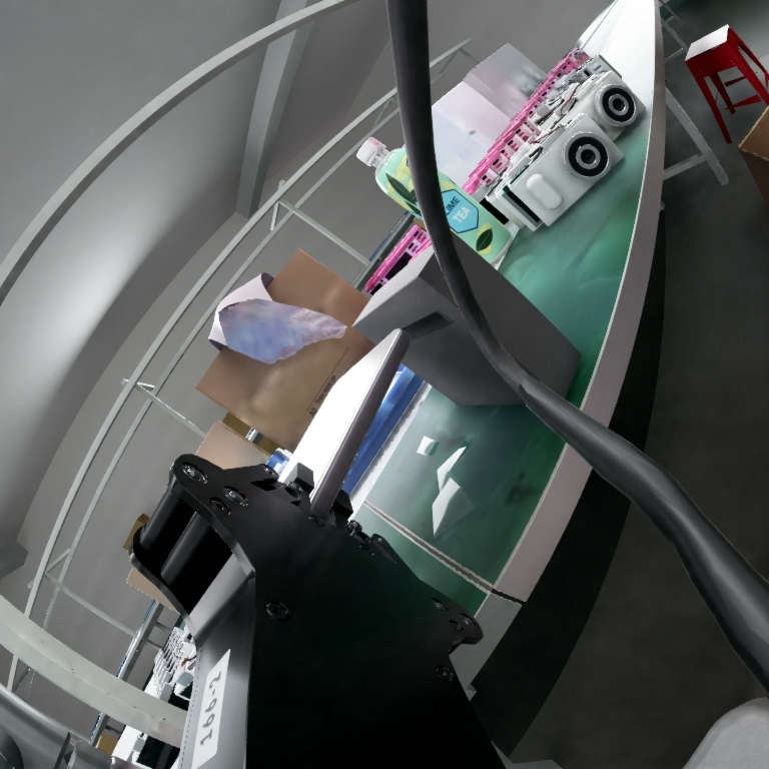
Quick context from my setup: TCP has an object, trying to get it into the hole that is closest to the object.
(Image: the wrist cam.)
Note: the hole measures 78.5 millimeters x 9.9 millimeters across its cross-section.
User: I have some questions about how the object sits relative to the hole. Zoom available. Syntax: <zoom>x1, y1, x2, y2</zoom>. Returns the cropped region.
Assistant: <zoom>250, 220, 550, 520</zoom>
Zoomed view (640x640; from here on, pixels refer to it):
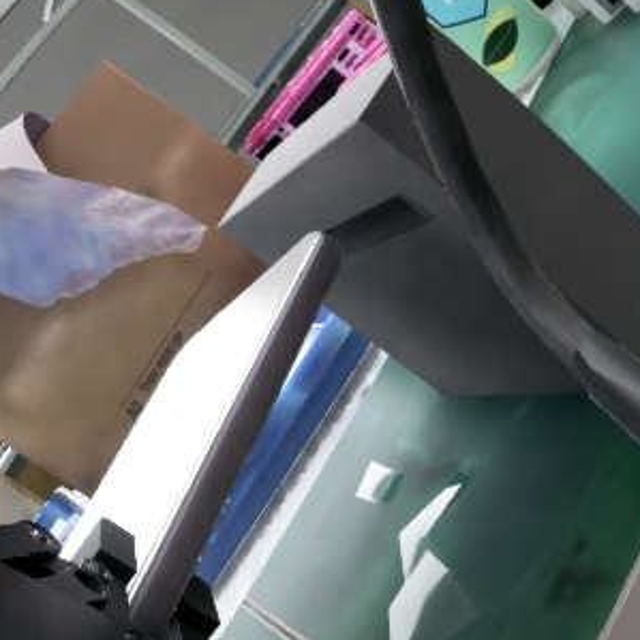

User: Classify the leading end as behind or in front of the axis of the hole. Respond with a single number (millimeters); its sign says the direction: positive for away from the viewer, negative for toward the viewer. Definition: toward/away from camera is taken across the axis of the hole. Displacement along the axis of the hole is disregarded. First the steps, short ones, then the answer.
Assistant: Leading end at (257, 299), hole at (346, 238)
Gap along the axis ≈ 29.3 mm
Pushed straight in, it lands at (313, 213)
Its miss has a component of 3.9 px toward the viewer
Scale that way ≈ 1.4 px/mm
Offset = 3.9 / 1.4 = 2.8 mm
Final answer: -2.8

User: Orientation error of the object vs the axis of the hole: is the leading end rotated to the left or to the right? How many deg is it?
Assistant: 4° left

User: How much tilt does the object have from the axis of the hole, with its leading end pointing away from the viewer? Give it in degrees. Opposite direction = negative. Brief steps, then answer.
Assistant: If it were straight, the object would be seen about 74° from end-on
It's seen about 50° from end-on
Its back end leans 74 - 50 = 24° toward the viewer, so its leading end points away from the viewer
Final answer: +24
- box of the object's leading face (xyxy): [190, 229, 340, 355]
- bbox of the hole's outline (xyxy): [284, 195, 430, 270]
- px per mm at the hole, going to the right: 3.6
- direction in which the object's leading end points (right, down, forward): [0.35, -0.71, 0.61]
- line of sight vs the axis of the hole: 67°
